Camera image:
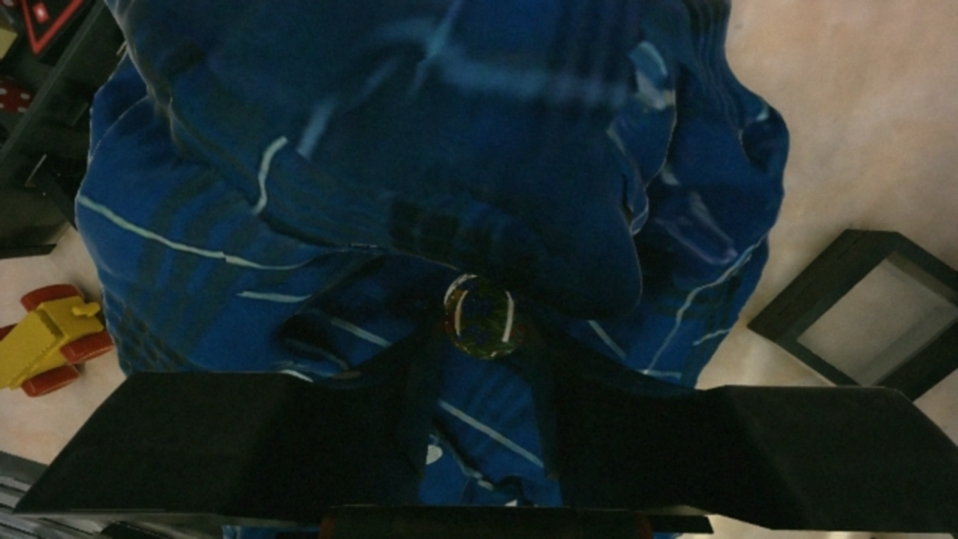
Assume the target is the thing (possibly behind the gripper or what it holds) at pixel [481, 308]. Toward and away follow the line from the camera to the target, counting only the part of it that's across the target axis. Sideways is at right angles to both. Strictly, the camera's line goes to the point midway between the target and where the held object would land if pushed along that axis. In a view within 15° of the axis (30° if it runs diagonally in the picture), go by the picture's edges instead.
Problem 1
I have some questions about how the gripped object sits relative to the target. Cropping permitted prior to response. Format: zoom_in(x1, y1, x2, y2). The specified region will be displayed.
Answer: zoom_in(440, 220, 620, 400)
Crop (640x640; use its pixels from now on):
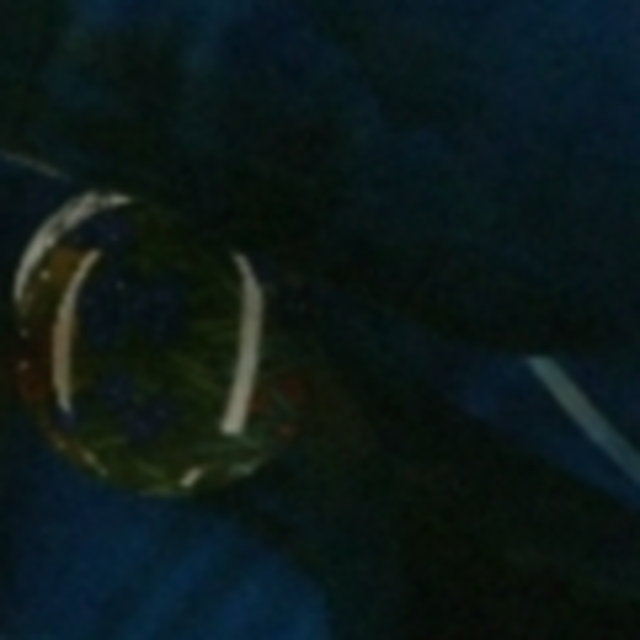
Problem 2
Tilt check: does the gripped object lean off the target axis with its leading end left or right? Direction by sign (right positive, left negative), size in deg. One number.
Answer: -7
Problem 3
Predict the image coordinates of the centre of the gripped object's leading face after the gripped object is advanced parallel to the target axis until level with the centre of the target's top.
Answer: (176, 316)
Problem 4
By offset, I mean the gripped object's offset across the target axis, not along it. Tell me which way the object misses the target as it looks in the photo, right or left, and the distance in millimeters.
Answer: Right, 4 millimeters
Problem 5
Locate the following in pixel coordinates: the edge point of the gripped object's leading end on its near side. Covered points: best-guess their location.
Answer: (223, 205)
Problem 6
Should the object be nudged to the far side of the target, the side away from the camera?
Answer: Yes
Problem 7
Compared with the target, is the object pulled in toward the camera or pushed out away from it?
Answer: Pulled in
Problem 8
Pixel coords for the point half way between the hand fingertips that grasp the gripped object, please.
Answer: (165, 307)
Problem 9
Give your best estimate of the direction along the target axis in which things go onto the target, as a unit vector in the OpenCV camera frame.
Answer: [0.15, -0.19, 0.97]
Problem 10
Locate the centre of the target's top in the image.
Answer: (145, 315)
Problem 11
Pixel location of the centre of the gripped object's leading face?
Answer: (165, 346)
